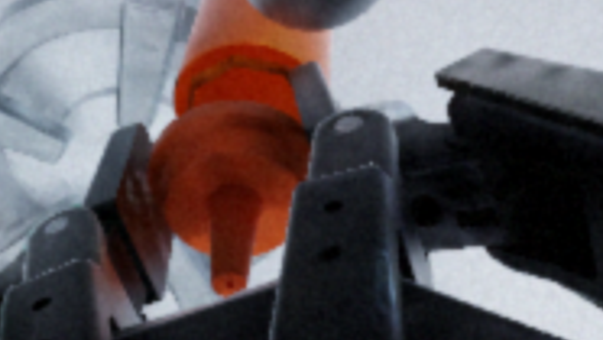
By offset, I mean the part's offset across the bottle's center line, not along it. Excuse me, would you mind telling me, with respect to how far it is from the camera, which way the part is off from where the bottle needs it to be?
Too far from the camera
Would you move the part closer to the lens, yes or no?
Yes
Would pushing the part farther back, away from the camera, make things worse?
Yes
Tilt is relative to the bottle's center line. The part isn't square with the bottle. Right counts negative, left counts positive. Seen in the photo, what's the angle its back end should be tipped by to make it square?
5°
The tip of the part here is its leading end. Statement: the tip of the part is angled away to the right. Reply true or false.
false
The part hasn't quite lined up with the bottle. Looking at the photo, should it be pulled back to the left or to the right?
It should be pulled back to the right.
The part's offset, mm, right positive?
-1.6 mm
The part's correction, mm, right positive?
1.6 mm
